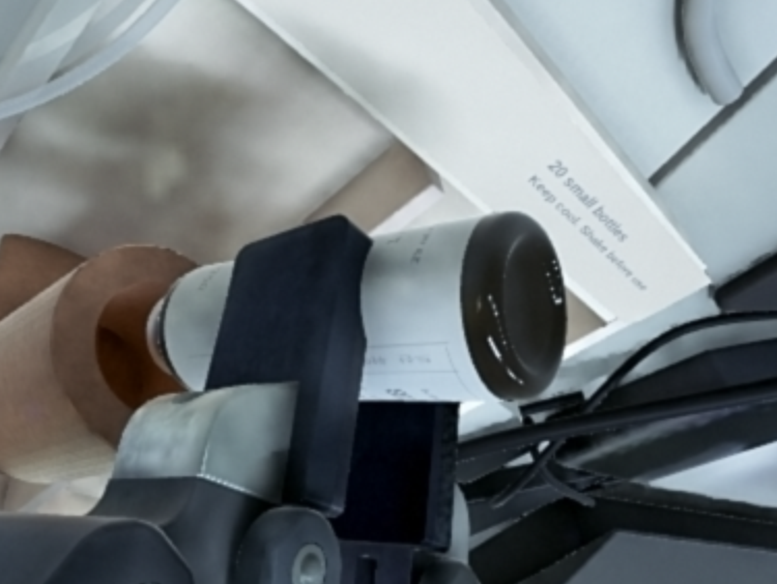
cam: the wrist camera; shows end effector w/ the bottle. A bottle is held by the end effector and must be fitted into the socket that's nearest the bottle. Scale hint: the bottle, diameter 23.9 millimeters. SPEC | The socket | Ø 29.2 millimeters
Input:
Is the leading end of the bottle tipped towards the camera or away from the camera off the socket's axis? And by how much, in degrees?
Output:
Towards, 1 degree

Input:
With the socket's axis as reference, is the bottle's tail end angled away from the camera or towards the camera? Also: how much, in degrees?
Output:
Away, 1 degree

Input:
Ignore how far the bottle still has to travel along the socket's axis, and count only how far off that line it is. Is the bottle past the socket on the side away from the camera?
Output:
No

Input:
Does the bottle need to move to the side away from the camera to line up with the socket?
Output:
Yes

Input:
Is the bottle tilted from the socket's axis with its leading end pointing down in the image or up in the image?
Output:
Up

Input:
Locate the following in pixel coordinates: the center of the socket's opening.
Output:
[162, 349]

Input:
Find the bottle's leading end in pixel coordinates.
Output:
[182, 334]

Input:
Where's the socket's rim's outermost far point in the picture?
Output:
[215, 326]

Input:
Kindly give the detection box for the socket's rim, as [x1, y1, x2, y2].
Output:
[95, 281, 221, 419]

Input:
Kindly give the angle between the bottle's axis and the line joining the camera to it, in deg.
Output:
37 degrees

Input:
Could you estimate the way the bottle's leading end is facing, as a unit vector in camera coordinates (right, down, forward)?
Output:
[-0.77, 0.05, 0.64]

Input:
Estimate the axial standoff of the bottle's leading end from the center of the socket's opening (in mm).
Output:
13.1 mm

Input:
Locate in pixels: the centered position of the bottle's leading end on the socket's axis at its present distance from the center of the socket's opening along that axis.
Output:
[197, 334]

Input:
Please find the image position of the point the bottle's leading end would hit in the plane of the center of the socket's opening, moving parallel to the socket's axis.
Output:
[148, 349]
